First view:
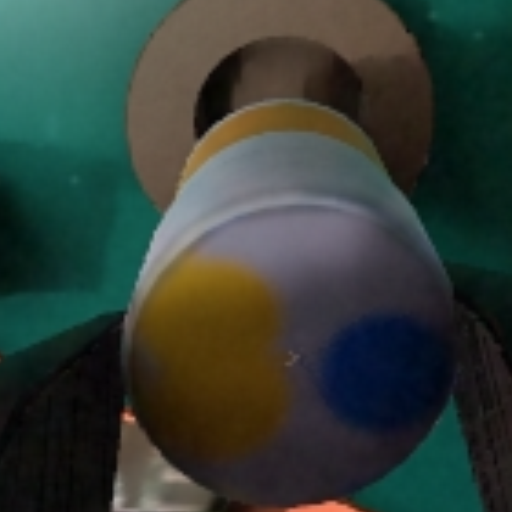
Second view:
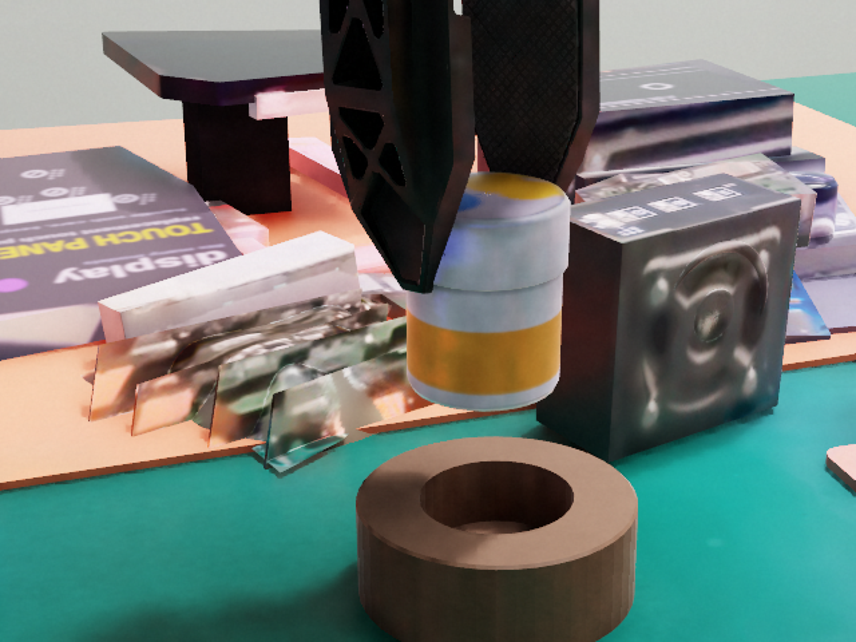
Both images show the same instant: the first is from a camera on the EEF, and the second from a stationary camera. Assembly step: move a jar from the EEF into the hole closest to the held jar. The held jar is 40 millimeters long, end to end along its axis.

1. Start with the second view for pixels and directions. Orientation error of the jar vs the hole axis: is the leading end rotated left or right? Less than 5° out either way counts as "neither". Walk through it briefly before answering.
Leading end at x=483, y=380
30 mm back along its center line: x=485, y=240
If it were straight, that would be at x=483, y=239
The difference has a component of 2.6 px right
At about 5.11 px/mm, that's 2.6 / 5.11 = 0.5 mm
Its back end leans asin(0.5 / 30) = 1° that way, so its leading end points left
So: neither
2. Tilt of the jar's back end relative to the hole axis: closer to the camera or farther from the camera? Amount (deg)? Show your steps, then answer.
If it were straight, the jar would be seen about 67° from end-on
It's seen about 66° from end-on
Its back end leans 67 - 66 = 1° closer to the camera, so its leading end points farther from the camera
So: closer, 1°
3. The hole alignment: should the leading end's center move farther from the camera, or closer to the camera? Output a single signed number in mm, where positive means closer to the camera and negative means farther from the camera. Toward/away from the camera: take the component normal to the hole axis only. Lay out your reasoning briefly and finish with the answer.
The second view: leading end at x=483, y=380, hole at x=496, y=495
The first view: leading end at x=284, y=195, hole at x=282, y=119
Let g be the gap along the axis, d the offset away from the second view's camera, and s the offset to the right in the second view
s ≈ -2.8 mm
In the second view it looks 23.3 mm out along the axis: 0.89 g + 0.46 d = 23.3
In the first view it looks 0.0 mm across the axis (right is positive): -0.76 d - 0.66 s = 0.0
Solving: g = 24.9 mm, d = 2.4 mm
So: 2.4
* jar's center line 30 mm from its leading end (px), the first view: x=285, y=306
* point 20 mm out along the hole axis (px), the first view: x=283, y=159
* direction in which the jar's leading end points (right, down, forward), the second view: [0.00, 0.93, 0.37]
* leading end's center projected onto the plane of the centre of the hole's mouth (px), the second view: x=482, y=490
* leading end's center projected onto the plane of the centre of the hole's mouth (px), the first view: x=283, y=138
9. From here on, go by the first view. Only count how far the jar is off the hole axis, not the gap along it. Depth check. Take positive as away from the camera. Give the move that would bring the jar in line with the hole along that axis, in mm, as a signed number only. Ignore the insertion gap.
-3.7
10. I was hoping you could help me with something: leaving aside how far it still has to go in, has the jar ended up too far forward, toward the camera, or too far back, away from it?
back
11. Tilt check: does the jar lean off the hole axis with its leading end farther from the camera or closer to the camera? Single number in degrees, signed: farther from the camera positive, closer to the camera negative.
1
